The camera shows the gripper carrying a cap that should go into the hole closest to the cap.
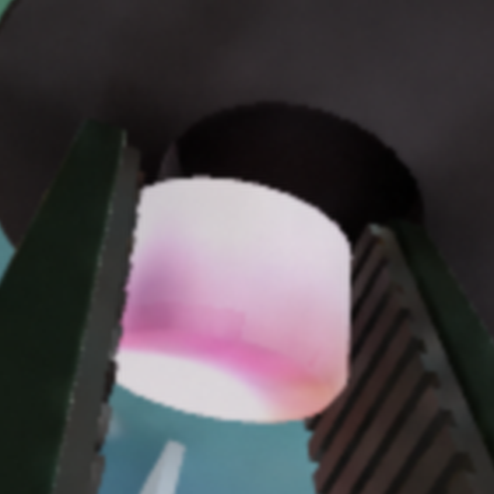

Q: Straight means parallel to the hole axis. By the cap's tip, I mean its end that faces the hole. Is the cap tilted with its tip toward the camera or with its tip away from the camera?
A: It's tilted 14.6° with its tip toward the camera.
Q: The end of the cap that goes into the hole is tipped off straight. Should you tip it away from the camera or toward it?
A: away
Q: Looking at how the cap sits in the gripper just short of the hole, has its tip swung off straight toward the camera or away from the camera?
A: Its tip has swung 14.6° toward the camera.
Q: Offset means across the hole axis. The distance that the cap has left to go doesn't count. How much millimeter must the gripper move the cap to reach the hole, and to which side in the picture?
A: 5.6 mm to the right
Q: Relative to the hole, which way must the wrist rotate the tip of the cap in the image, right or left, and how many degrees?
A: Right, 3.6 degrees
